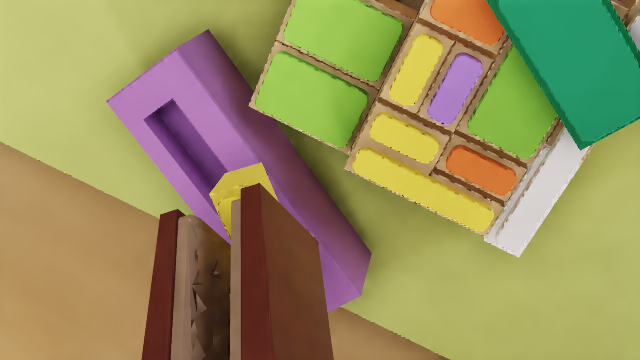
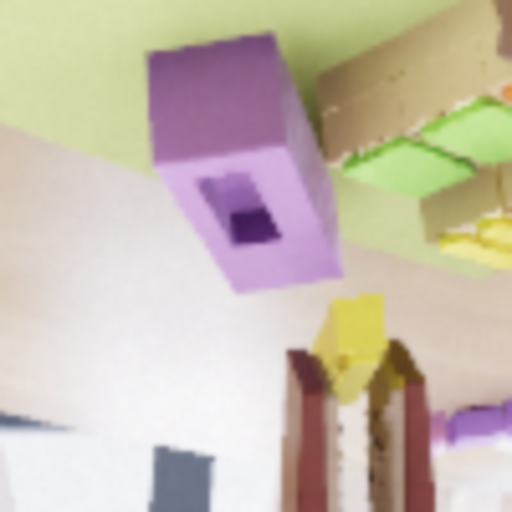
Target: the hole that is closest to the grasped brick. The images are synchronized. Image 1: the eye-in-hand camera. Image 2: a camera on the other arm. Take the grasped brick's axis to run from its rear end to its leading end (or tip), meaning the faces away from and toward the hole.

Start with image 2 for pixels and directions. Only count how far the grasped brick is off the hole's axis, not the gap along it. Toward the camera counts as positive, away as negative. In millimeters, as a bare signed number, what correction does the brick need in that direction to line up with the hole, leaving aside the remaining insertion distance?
15
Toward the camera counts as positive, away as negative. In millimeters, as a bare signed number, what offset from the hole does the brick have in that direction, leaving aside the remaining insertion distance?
-15
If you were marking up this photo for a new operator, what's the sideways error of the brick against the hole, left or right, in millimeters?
Right, 15 mm
